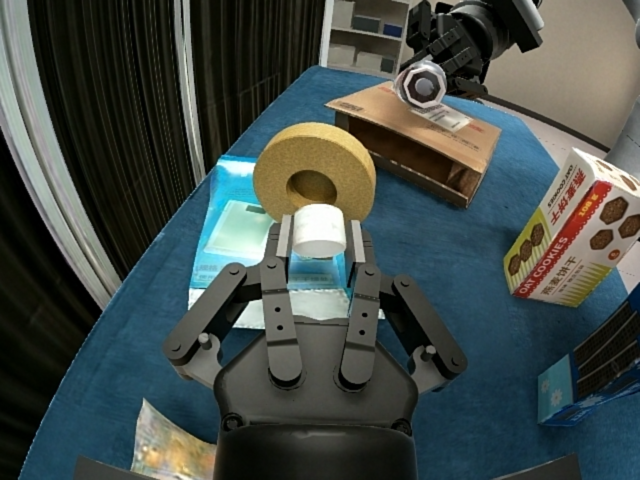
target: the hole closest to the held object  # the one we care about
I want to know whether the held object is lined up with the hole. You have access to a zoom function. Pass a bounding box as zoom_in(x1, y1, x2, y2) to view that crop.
zoom_in(280, 120, 410, 250)
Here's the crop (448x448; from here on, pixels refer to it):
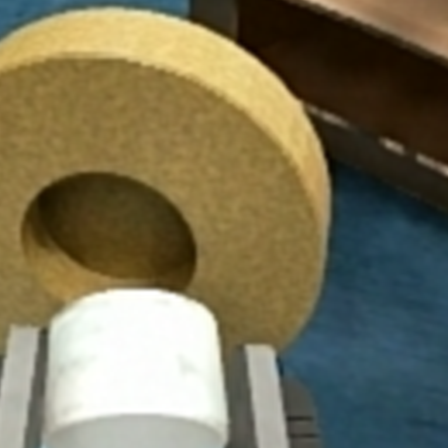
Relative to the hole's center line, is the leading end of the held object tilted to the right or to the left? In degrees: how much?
left, 17°
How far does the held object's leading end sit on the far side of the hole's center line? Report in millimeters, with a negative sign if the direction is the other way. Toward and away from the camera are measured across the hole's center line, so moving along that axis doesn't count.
-8.3
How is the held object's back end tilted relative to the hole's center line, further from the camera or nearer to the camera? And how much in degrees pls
further, 20°
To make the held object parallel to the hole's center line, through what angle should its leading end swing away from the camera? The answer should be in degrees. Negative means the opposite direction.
20
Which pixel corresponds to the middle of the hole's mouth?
(107, 248)
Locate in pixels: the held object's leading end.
(132, 327)
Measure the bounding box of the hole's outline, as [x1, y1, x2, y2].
[21, 171, 196, 317]
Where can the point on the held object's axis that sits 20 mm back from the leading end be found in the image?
(135, 428)
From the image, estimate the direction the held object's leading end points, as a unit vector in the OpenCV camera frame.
[-0.02, -0.93, 0.38]
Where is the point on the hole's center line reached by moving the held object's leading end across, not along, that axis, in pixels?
(73, 342)
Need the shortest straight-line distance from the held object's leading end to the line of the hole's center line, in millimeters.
12.8 mm
